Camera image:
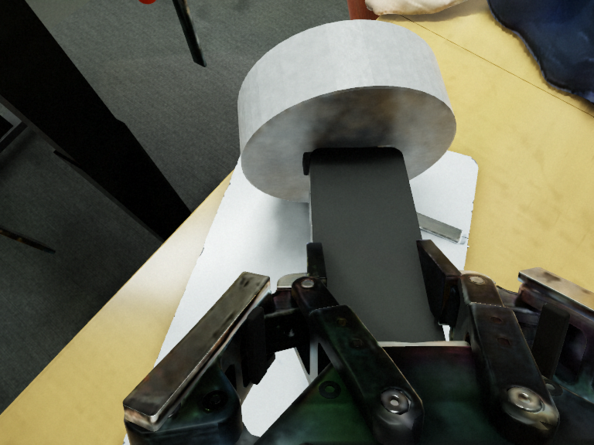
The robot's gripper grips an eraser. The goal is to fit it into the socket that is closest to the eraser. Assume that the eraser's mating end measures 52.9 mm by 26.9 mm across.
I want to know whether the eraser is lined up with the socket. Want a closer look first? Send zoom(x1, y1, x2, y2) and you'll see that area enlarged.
zoom(150, 70, 490, 410)
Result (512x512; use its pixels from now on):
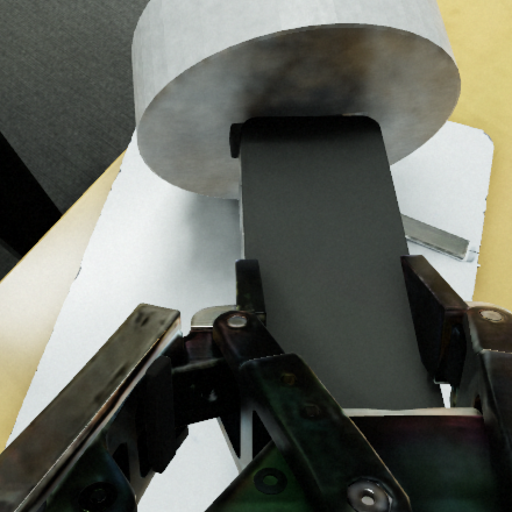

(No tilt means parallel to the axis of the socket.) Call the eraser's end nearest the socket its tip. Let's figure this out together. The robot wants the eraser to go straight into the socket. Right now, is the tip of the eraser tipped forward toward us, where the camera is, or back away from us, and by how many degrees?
Back away from us, 12.8 degrees.

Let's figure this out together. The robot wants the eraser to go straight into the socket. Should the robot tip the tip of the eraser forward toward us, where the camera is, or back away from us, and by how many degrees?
Forward toward us, 12.8 degrees.

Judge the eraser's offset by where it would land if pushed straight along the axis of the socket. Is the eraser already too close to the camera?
Yes

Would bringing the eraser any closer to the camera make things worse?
Yes

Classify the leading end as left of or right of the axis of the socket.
right

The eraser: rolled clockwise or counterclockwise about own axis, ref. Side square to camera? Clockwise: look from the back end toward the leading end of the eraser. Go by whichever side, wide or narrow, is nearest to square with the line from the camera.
clockwise

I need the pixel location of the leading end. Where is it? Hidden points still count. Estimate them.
(304, 138)

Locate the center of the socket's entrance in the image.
(295, 136)

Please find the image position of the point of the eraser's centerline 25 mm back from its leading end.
(311, 189)

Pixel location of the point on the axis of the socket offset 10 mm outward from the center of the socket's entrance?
(298, 158)

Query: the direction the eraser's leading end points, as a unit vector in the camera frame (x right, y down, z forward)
[-0.01, -0.85, 0.53]

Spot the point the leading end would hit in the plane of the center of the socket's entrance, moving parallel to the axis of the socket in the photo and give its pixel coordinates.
(302, 127)

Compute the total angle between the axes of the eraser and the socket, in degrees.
13.1
